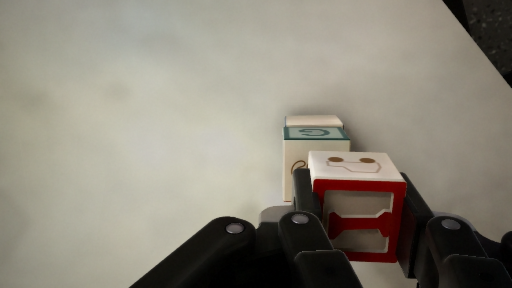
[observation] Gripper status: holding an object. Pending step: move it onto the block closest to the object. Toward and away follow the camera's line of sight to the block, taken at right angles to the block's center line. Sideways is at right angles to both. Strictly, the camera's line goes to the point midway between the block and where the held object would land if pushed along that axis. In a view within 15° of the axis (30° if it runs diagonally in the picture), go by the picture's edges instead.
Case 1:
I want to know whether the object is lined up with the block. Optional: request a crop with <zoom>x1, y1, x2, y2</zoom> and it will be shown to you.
<zoom>200, 68, 420, 288</zoom>
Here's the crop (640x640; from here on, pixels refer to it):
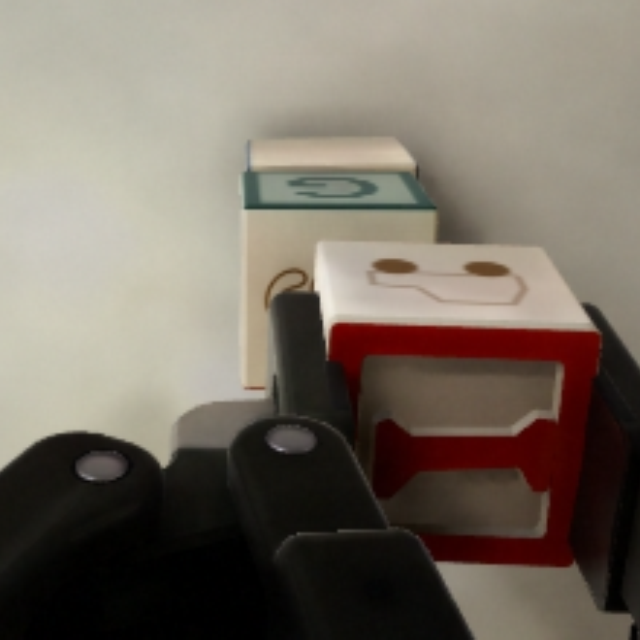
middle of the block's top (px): (338, 301)
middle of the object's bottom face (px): (421, 345)
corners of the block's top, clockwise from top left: (241, 205), (440, 206), (432, 394), (240, 392)
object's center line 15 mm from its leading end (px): (437, 392)
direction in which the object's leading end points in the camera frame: [0.06, -0.30, 0.95]
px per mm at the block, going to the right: 6.5
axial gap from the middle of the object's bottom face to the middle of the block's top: 25.0 mm
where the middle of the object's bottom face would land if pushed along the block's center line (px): (398, 294)

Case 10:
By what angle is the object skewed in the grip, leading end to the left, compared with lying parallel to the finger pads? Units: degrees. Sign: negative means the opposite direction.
-2

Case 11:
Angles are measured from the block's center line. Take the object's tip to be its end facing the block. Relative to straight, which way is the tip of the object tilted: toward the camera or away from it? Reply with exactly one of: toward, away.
toward

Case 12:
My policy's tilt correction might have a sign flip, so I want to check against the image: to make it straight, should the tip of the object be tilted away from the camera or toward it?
The tip should be tilted away from the camera.

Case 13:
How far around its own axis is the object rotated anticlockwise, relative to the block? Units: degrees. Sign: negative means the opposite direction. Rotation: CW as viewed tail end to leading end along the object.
-1
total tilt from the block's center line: 4 deg
